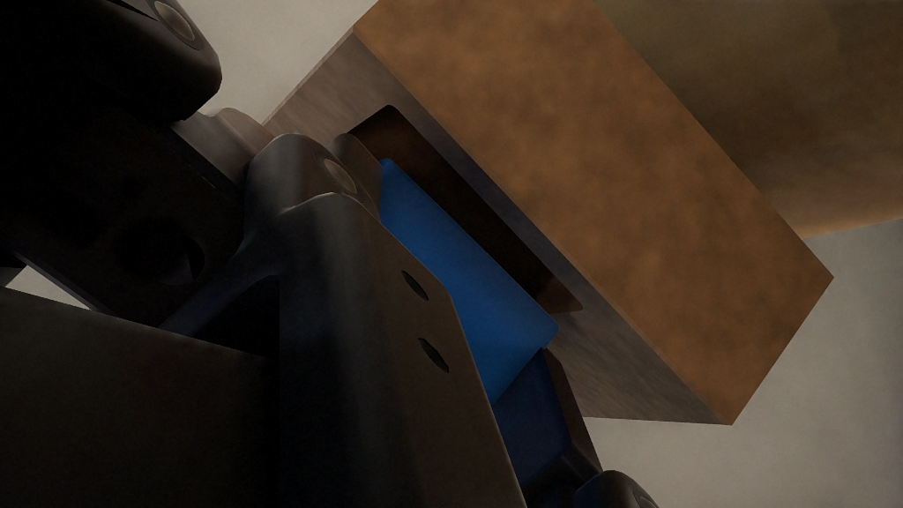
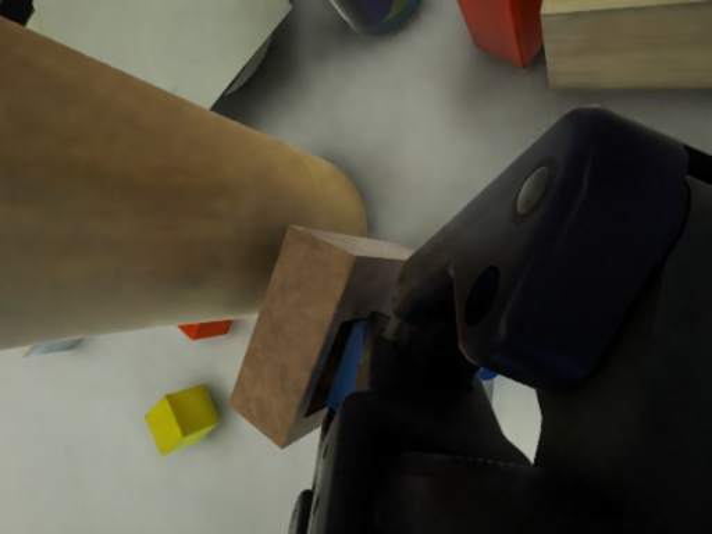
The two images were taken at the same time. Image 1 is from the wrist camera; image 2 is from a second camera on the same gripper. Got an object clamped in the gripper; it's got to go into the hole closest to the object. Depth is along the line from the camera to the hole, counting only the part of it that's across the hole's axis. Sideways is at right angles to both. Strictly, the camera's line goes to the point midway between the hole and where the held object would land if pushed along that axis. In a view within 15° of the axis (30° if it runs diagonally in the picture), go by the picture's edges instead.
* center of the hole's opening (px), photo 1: (458, 220)
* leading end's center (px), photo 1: (455, 252)
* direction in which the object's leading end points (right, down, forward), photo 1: [0.61, -0.68, 0.41]
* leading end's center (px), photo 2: (351, 358)
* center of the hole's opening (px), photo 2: (338, 365)
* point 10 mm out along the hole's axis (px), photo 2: (360, 380)
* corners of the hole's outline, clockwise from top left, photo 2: (340, 322), (369, 316), (335, 402), (303, 420)
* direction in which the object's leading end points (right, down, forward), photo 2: [-0.77, -0.40, 0.50]
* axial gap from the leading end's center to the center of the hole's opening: 2.3 mm
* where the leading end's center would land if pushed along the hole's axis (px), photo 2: (346, 355)
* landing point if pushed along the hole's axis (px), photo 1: (465, 240)

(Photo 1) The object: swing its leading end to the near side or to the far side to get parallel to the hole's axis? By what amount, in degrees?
near side, 3°

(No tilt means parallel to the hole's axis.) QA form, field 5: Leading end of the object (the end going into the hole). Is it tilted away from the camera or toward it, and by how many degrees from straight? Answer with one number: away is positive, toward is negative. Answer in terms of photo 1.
3°

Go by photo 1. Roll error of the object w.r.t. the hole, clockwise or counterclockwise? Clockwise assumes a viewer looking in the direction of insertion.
counterclockwise

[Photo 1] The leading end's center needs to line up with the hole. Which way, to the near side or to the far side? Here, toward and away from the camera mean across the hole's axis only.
near side

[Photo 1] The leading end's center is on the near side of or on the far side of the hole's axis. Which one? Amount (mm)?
far side, 4.1 mm
